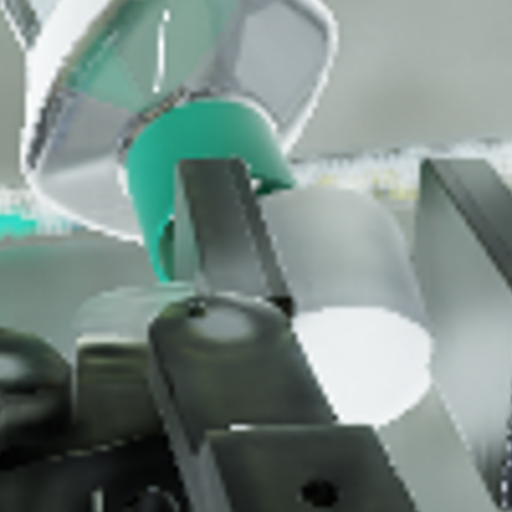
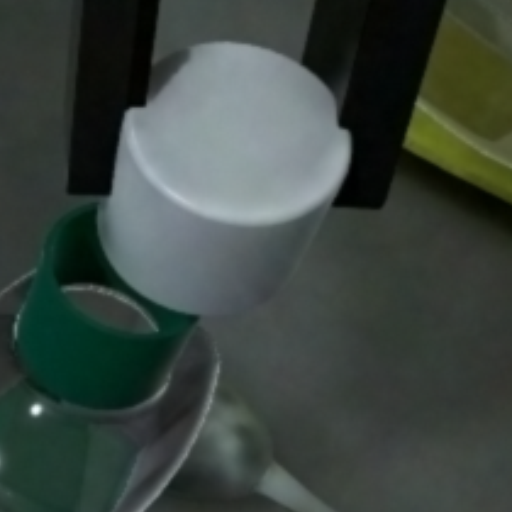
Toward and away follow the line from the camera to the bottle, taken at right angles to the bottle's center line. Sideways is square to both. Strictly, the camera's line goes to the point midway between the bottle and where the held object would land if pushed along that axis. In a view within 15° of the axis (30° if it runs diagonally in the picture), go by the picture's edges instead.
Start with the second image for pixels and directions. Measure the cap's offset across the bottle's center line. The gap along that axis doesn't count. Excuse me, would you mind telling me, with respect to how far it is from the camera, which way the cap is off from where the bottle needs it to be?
Too far from the camera
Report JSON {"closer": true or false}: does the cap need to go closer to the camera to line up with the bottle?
{"closer": true}
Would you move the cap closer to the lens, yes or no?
Yes
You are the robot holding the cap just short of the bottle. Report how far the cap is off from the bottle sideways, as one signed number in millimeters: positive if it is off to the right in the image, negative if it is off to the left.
+5.3 mm
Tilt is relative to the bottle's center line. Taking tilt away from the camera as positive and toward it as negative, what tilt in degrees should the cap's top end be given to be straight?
+7.2°
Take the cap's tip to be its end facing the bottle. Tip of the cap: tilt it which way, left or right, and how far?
3.2° to the left
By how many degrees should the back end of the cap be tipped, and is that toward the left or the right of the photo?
3.2°, toward the right.
